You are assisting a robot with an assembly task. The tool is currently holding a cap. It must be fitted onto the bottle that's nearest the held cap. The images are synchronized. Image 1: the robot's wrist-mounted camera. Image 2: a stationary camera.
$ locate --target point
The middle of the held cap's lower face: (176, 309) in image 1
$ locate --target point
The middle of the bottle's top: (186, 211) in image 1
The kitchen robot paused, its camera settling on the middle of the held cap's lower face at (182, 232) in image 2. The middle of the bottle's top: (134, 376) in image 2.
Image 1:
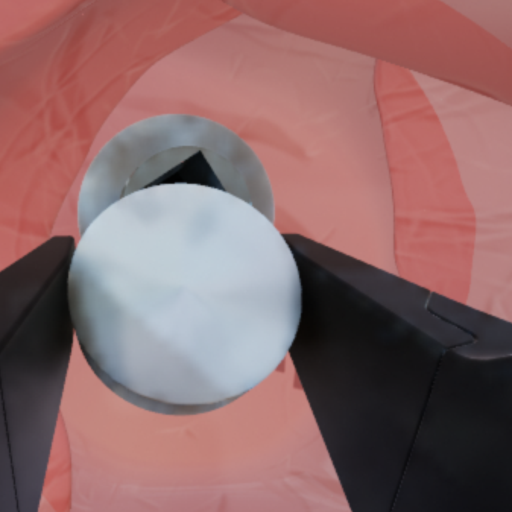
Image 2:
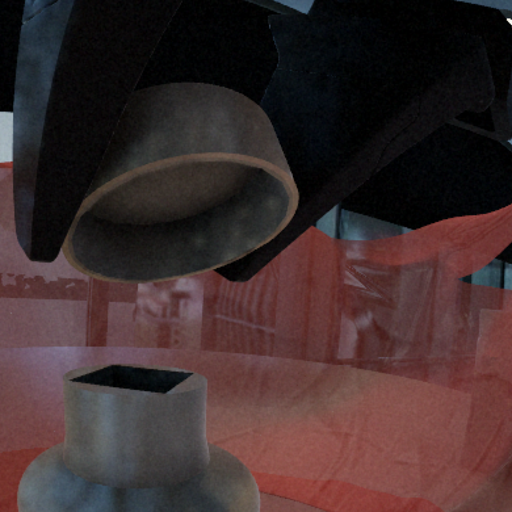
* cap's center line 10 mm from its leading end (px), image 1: (181, 293)
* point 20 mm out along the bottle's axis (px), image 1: (197, 209)
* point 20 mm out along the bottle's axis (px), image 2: (138, 281)
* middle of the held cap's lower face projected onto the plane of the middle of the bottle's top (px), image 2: (174, 400)
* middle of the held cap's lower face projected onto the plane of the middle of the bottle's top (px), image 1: (165, 292)
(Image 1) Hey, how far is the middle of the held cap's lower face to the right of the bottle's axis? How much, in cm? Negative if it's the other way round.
-0.49
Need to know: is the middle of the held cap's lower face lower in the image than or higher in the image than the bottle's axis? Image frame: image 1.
lower
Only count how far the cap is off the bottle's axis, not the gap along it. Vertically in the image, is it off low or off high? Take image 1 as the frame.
Low
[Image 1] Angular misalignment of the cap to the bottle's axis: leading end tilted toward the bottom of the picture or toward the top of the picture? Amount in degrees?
down, 25°
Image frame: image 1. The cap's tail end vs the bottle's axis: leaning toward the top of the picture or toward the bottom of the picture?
up
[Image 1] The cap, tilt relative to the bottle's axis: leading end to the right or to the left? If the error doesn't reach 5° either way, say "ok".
ok
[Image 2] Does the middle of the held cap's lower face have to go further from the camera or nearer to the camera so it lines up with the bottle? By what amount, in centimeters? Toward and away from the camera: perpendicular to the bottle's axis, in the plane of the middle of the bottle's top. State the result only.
further, 1.85 cm
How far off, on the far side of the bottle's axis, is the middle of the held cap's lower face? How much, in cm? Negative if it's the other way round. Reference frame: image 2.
-1.85
